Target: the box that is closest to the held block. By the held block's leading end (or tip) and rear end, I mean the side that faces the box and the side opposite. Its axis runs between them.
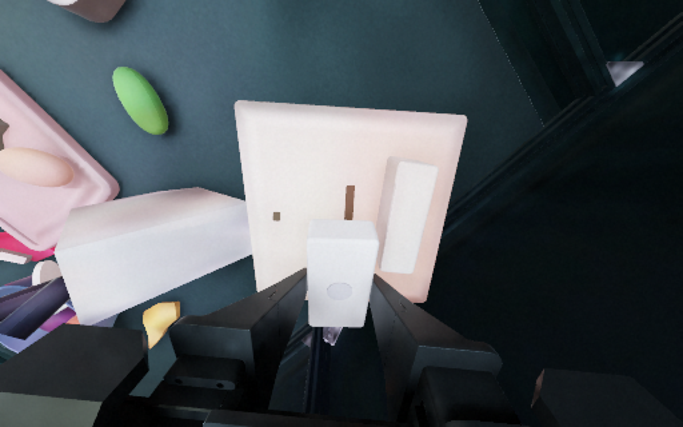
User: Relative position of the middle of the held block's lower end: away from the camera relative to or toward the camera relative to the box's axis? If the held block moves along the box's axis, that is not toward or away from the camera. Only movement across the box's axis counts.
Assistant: Away

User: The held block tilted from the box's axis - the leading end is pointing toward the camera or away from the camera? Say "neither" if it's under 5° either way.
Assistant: Toward

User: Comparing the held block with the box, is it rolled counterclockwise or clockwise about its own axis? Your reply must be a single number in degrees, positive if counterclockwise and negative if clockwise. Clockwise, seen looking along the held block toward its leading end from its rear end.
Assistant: -0.3

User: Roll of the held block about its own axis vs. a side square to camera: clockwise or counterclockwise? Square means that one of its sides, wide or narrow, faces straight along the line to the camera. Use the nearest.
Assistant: Clockwise

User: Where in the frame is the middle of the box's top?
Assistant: (347, 220)

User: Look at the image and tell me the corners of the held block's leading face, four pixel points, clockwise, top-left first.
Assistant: (310, 217), (374, 219), (360, 301), (311, 301)

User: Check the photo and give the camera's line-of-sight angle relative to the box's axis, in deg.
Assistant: 21.9°

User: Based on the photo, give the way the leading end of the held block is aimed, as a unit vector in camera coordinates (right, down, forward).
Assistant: [-0.03, -0.50, 0.86]

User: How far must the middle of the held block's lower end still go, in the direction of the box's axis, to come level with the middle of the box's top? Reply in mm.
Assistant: Hard to tell at this size: about 16 to 33 mm. A closer look would help.

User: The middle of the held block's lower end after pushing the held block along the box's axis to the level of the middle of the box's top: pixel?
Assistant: (338, 251)
